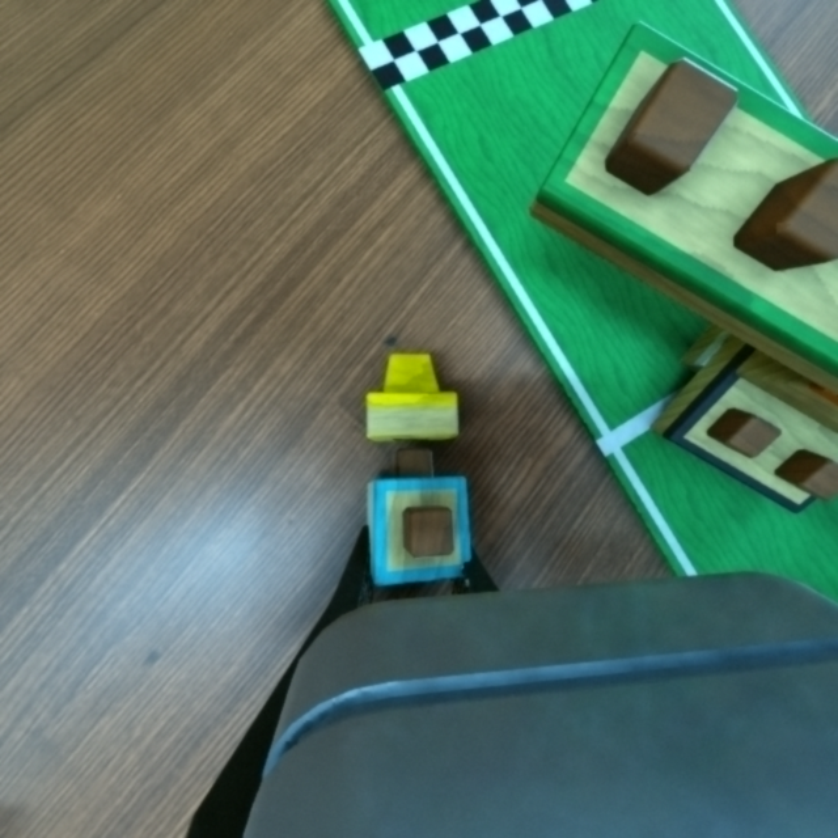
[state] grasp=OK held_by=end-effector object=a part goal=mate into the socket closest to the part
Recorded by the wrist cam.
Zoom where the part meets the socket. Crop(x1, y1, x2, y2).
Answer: crop(300, 400, 480, 580)
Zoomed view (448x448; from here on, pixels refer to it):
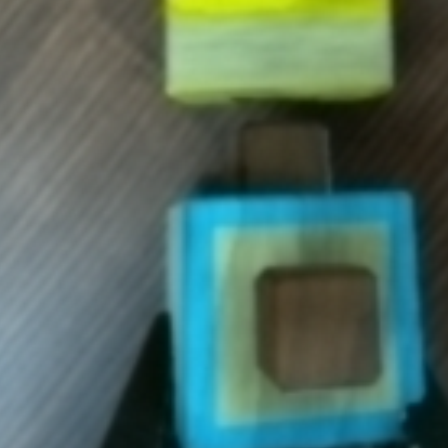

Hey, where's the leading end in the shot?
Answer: (276, 124)

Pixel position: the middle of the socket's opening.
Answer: (275, 98)

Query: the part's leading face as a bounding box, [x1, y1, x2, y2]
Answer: [227, 118, 329, 129]

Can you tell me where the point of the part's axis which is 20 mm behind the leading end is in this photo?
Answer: (280, 257)

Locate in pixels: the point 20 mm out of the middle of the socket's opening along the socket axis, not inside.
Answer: (277, 228)

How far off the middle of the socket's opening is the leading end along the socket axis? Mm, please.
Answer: 4 mm

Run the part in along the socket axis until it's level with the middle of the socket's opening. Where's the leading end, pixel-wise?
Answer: (275, 98)

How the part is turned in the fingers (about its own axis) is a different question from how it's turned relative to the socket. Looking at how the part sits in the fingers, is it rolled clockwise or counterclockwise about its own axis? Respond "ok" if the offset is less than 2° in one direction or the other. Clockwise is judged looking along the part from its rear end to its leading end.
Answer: clockwise

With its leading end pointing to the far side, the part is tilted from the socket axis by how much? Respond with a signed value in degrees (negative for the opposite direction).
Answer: 6.8

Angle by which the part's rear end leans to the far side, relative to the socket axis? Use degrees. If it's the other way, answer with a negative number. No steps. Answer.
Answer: -6.8

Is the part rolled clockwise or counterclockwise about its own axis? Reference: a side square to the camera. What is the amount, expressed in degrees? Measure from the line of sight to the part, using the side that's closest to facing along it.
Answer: clockwise, 11.8°
